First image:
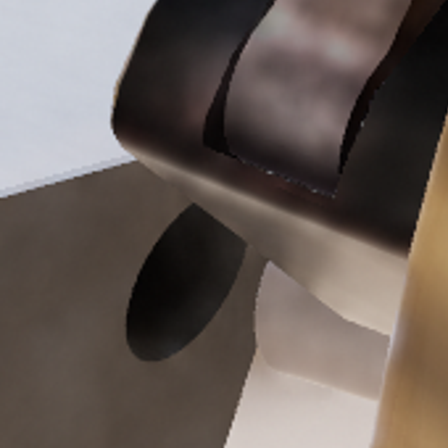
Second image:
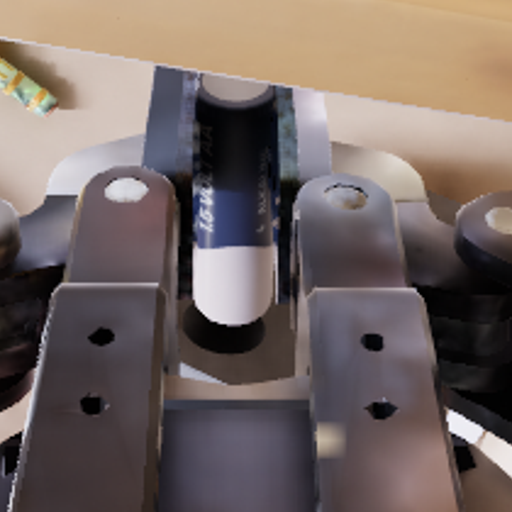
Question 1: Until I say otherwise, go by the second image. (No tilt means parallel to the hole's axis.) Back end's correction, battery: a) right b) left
a
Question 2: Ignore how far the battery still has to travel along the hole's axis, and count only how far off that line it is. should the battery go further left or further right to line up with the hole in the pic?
further left
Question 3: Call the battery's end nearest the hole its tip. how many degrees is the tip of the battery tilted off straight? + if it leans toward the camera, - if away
-10°
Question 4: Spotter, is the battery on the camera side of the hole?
Yes
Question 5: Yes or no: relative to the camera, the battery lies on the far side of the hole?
No
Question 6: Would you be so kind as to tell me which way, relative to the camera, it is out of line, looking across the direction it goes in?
Toward the camera
